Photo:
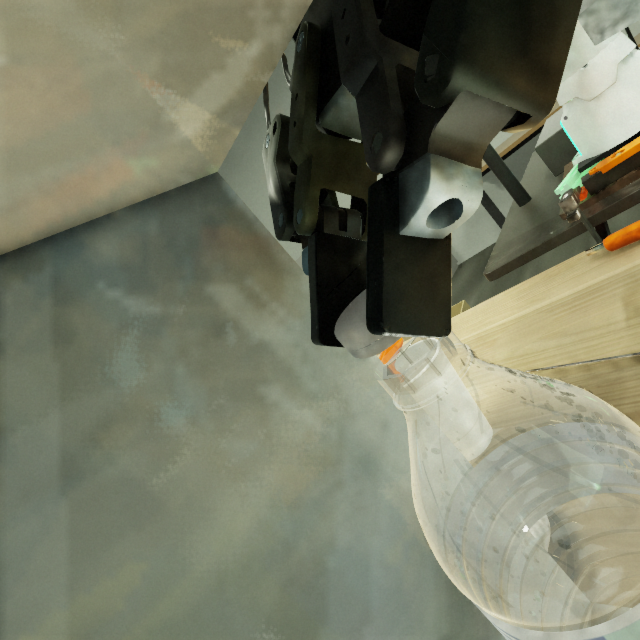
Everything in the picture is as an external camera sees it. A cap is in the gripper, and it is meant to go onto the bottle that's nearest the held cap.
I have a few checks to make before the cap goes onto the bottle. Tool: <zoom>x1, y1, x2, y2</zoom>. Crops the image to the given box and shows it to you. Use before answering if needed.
<zoom>340, 280, 490, 430</zoom>
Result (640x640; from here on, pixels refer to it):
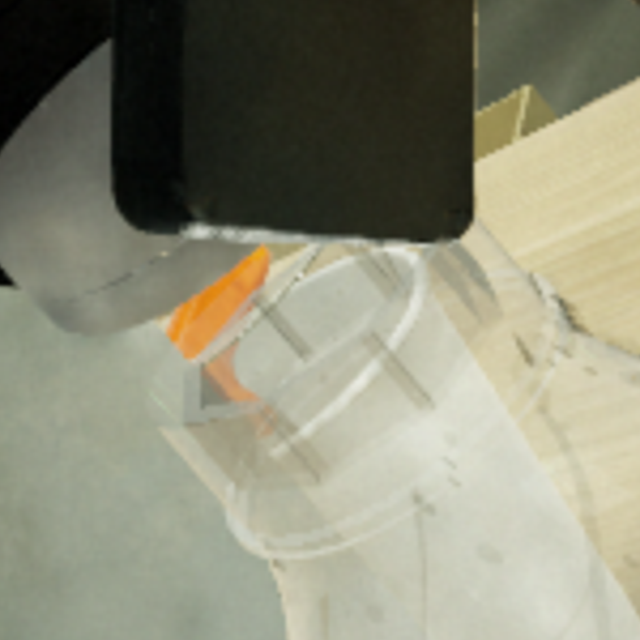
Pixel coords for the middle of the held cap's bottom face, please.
[199, 196]
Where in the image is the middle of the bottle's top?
[304, 311]
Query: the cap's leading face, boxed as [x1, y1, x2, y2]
[51, 61, 360, 340]
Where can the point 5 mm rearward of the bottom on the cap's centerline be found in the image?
[152, 145]
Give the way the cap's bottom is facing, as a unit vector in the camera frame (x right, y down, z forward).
[0.67, 0.70, 0.25]
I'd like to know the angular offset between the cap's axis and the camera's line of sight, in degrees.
68°
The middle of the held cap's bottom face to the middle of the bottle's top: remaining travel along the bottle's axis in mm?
8.2 mm
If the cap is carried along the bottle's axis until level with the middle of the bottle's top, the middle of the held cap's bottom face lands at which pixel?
[273, 285]
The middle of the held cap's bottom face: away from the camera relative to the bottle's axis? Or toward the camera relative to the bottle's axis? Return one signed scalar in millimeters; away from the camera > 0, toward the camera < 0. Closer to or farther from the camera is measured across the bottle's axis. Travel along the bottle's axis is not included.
8.5
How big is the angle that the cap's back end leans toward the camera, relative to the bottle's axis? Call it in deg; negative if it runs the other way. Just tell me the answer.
9
